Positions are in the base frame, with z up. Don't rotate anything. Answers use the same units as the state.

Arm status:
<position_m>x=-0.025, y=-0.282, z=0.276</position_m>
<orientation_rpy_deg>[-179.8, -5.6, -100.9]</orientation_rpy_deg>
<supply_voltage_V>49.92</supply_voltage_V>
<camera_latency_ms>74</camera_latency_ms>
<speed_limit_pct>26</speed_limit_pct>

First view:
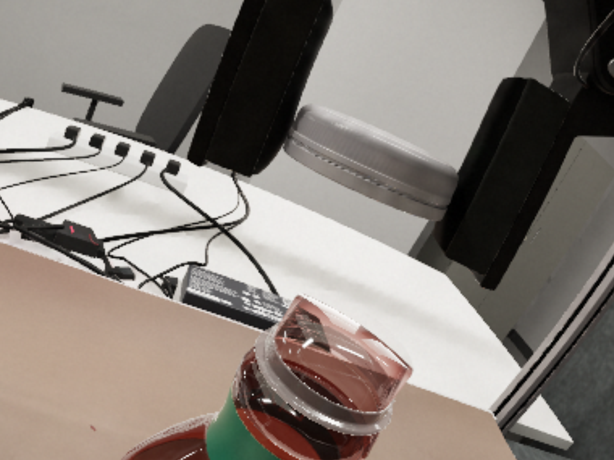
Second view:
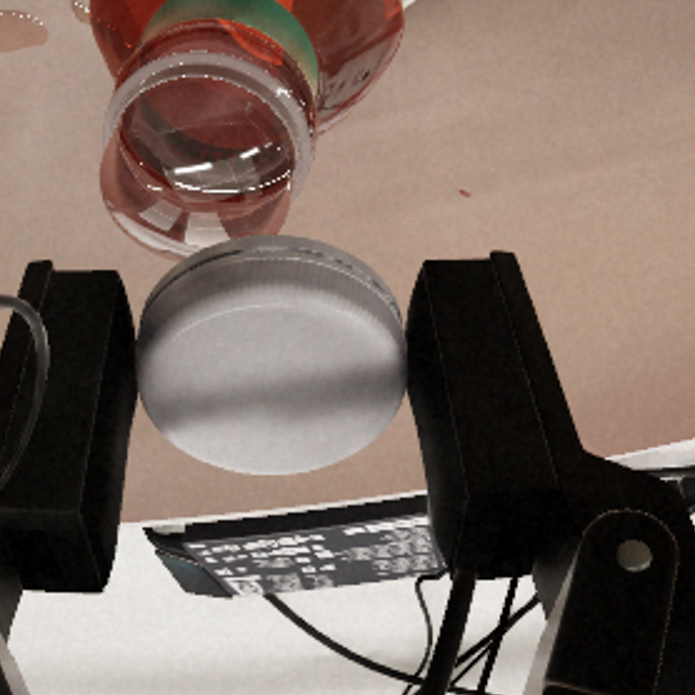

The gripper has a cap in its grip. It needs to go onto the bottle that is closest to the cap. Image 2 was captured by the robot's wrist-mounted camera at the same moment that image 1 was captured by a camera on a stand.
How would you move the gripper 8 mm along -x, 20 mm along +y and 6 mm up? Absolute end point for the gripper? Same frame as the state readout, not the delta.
x=-0.033, y=-0.262, z=0.282

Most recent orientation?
[-179.8, -5.6, -100.9]

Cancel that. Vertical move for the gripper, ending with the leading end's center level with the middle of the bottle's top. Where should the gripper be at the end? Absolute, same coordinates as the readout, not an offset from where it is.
x=-0.025, y=-0.282, z=0.242
